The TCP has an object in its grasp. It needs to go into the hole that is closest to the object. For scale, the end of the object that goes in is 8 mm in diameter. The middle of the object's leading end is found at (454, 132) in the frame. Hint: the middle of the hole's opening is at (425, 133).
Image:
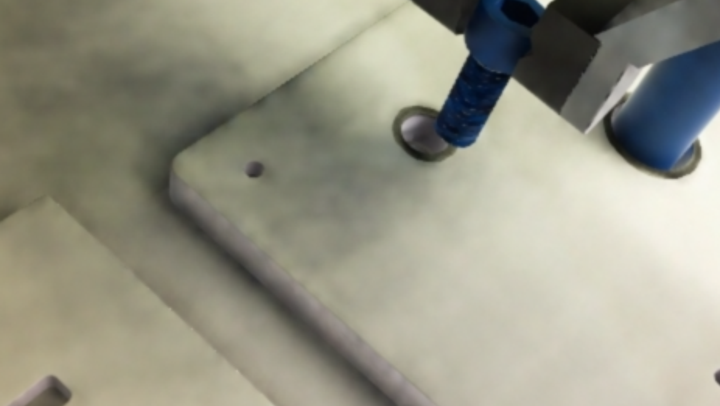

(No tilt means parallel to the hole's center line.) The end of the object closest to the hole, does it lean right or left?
It leans left.

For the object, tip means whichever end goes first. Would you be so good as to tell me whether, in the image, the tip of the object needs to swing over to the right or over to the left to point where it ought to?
It needs to swing 2° over to the right.

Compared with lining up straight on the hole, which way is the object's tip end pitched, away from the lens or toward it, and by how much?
Toward the lens, 8°

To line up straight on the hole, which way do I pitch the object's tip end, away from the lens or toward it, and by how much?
Away from the lens, 8°

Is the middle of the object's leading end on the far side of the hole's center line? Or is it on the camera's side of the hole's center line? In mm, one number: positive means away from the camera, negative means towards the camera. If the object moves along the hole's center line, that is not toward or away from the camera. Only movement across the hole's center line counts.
-2

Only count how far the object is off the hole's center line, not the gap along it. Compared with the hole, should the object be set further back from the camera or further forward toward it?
Further back

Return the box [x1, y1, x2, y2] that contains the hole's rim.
[401, 113, 450, 153]

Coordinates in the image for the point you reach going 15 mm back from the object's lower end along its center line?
(486, 71)

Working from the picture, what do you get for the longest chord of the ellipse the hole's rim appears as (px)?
51

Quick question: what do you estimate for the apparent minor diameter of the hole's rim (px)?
38

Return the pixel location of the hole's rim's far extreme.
(433, 116)

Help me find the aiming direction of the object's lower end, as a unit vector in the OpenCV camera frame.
[-0.37, 0.66, 0.66]

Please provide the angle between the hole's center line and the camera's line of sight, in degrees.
41

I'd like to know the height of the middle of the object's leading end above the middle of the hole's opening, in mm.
6

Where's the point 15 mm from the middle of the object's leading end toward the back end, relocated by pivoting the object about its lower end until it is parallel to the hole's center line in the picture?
(480, 77)

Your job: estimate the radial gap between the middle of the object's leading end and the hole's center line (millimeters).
5
